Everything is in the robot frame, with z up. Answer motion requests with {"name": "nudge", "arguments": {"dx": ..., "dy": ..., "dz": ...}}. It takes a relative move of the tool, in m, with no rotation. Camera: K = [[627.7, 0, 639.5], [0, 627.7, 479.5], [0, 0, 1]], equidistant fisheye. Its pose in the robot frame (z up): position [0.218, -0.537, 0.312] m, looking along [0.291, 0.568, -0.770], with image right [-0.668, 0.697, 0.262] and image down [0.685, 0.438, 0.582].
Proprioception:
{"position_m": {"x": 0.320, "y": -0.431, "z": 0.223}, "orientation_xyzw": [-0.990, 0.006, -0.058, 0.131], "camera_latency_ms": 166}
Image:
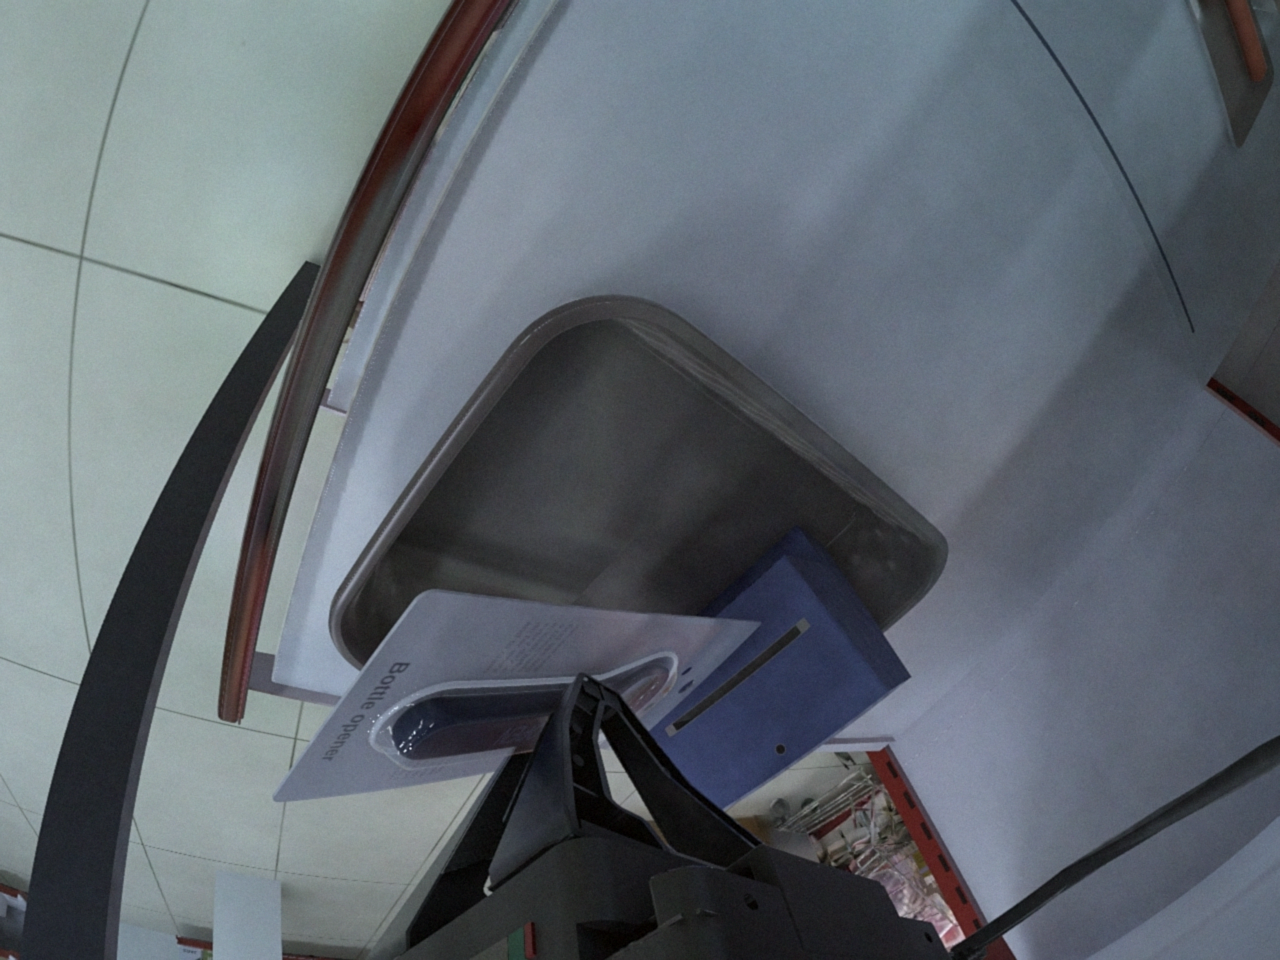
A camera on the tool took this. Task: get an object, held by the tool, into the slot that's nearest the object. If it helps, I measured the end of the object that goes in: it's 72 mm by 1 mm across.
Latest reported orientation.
[-0.990, 0.006, -0.058, 0.131]
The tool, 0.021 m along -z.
{"name": "nudge", "arguments": {"dx": 0.000, "dy": 0.000, "dz": -0.021}}
